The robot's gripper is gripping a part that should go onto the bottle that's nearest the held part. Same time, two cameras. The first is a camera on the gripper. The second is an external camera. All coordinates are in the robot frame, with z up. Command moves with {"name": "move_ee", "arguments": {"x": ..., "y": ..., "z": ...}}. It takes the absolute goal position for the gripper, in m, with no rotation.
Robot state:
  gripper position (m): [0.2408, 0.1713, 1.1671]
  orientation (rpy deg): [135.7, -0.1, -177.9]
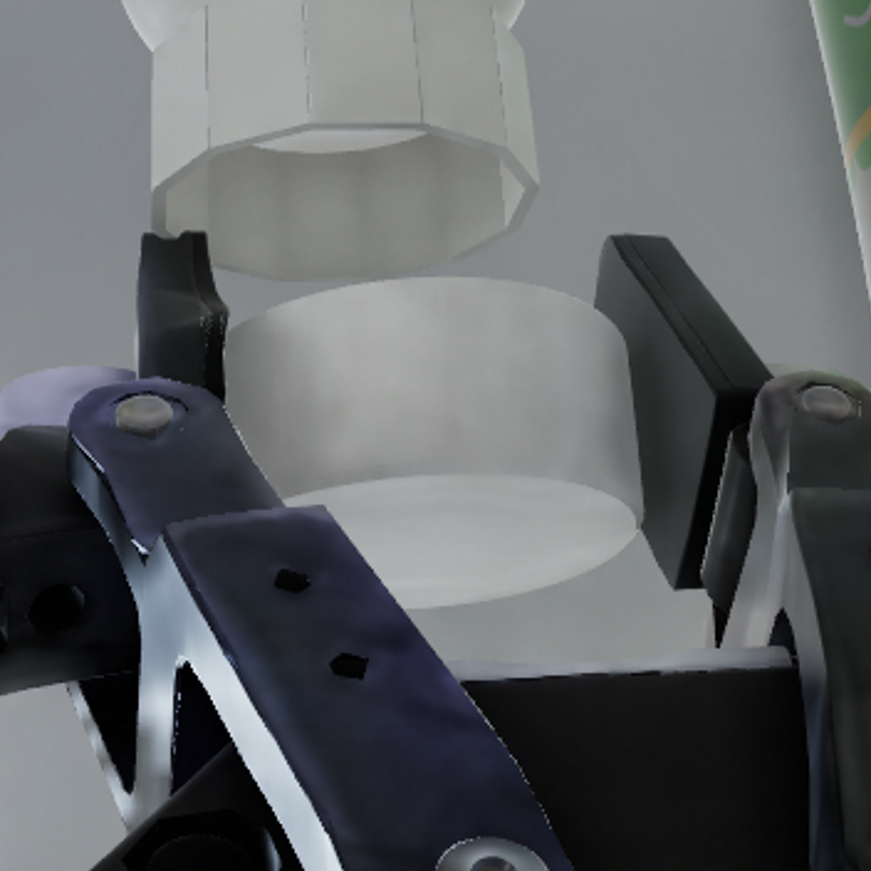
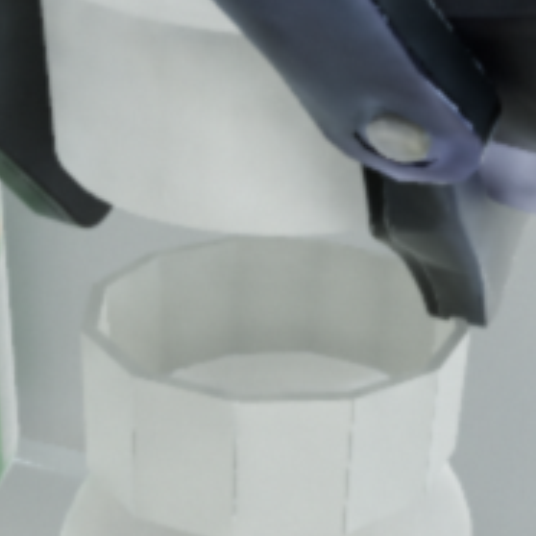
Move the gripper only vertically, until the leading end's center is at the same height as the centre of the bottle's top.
{"name": "move_ee", "arguments": {"x": 0.2408, "y": 0.1713, "z": 1.1545}}
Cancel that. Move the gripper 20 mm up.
{"name": "move_ee", "arguments": {"x": 0.2408, "y": 0.1713, "z": 1.1871}}
